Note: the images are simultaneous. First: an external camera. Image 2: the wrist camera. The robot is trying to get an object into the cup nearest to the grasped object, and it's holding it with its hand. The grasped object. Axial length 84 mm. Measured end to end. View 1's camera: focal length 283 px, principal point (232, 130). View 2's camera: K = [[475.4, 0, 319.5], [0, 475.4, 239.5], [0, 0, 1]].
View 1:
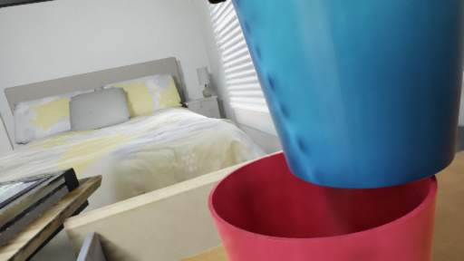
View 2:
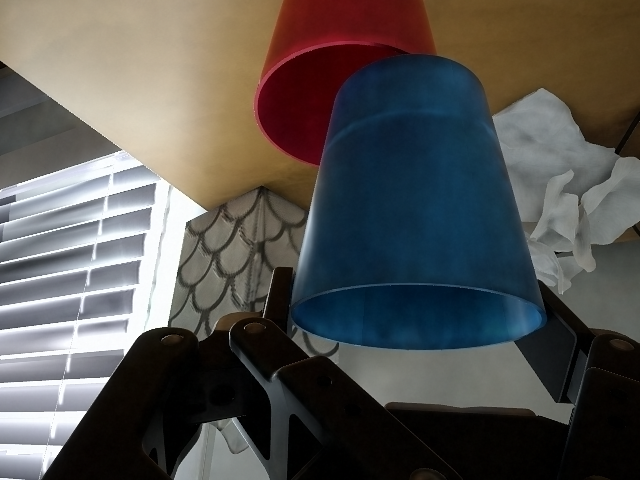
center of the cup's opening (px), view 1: (309, 178)
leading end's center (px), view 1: (362, 155)
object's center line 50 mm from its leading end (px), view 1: (342, 22)
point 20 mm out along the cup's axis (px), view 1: (300, 126)
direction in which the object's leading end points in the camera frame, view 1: [0.23, 0.95, 0.20]
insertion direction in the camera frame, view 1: [0.21, 0.96, 0.19]
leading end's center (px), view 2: (407, 109)
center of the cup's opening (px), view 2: (350, 117)
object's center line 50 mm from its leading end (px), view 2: (409, 227)
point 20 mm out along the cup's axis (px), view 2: (349, 159)
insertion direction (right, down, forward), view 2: [0.04, -0.90, 0.42]
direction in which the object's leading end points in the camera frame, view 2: [0.06, -0.91, 0.41]
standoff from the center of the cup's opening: 2.2 mm
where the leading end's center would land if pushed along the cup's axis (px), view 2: (407, 105)
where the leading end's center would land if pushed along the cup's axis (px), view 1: (362, 161)
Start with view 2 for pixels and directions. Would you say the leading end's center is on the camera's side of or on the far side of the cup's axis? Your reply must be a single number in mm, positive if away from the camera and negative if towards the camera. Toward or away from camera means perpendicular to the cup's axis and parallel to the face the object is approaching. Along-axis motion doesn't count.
-5.9
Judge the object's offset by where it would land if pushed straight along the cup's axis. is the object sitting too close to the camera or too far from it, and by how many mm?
too close to the camera, 5.9 mm
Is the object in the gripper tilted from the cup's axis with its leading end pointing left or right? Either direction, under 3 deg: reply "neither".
neither
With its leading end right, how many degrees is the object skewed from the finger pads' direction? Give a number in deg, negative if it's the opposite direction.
1
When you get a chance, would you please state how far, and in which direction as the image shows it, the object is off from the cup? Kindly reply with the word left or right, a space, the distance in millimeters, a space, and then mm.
right 22.4 mm
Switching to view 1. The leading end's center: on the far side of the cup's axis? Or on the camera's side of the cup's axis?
far side
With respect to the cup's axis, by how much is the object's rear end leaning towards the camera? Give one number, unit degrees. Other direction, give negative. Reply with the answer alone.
1
